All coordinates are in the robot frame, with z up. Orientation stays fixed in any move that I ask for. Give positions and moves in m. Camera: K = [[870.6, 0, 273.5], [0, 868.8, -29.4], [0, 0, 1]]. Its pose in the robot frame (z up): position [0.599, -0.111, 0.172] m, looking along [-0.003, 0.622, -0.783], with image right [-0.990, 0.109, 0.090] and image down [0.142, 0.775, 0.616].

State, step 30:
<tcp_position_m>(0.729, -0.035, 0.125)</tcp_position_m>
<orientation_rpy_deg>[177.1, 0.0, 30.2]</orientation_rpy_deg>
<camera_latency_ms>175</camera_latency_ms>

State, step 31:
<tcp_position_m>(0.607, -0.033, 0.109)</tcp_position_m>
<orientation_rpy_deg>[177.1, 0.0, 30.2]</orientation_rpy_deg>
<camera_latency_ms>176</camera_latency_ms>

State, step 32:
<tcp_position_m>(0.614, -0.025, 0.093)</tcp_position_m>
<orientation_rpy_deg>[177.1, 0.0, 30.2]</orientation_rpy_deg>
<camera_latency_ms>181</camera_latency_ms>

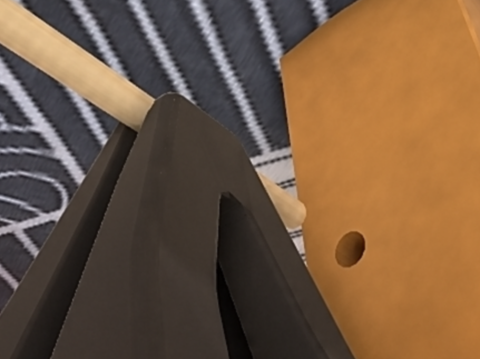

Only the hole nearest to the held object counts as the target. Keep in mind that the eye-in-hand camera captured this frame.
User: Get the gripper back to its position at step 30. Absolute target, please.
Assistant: (0.729, -0.035, 0.125)
